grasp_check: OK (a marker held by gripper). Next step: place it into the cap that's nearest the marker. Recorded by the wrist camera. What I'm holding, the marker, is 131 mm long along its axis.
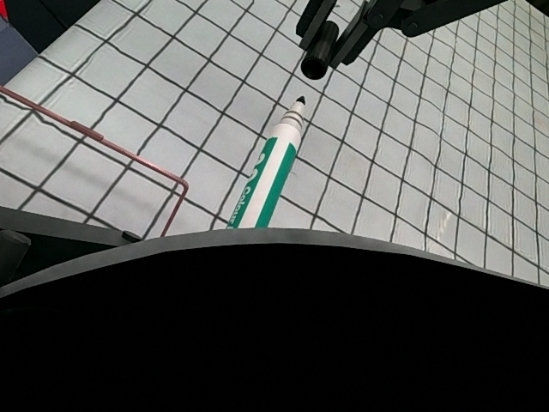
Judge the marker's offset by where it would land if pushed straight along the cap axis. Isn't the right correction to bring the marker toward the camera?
No
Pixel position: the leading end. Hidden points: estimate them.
(302,96)
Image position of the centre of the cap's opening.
(313,69)
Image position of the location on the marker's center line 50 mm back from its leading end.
(274,162)
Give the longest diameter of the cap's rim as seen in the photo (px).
21 px
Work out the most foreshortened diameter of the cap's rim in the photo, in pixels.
18 px
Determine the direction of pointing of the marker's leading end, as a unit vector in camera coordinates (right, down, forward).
[0.31, -0.79, 0.53]
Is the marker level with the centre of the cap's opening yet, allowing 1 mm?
No
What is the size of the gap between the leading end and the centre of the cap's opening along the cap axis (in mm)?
30 mm
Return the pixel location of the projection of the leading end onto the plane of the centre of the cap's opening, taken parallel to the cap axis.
(315,65)
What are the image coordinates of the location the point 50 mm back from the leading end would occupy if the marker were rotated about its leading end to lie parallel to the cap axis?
(276,162)
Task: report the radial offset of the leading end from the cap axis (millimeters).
3 mm
